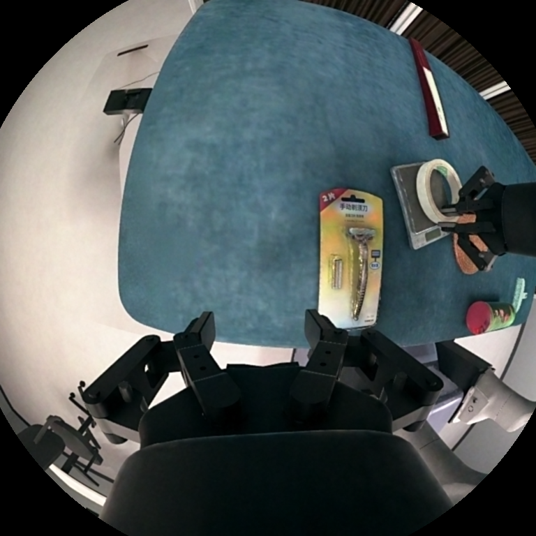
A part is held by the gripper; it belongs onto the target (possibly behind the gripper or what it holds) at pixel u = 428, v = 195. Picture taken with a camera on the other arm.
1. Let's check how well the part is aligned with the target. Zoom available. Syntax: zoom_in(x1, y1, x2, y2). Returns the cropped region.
zoom_in(360, 120, 490, 250)
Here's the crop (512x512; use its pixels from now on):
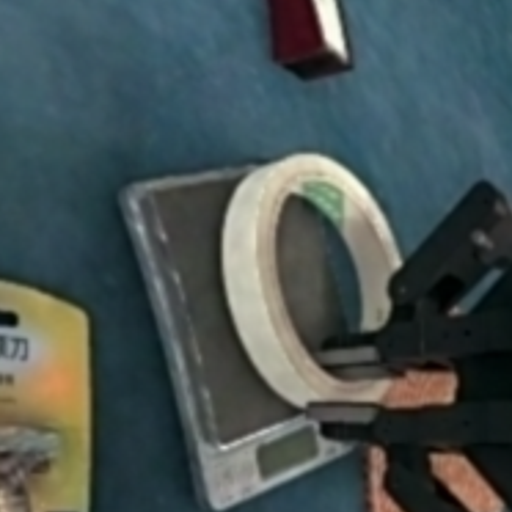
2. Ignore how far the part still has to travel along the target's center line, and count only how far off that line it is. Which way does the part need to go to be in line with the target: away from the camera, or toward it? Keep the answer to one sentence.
It needs to go toward the camera.
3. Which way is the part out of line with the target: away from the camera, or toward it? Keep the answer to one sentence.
It is out of line away from the camera.
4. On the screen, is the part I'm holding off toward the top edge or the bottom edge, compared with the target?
top
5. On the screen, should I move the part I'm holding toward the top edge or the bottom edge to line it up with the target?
bottom
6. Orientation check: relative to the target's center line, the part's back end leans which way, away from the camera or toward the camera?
Toward
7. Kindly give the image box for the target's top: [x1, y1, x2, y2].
[146, 165, 363, 452]
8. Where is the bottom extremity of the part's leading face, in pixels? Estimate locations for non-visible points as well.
[329, 408]
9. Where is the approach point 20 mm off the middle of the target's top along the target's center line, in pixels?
[306, 291]
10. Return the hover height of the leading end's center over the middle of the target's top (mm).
5.2 mm
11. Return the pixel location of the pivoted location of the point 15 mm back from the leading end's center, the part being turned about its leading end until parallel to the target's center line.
[332, 281]
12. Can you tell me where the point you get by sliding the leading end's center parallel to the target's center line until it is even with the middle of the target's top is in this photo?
[297, 287]
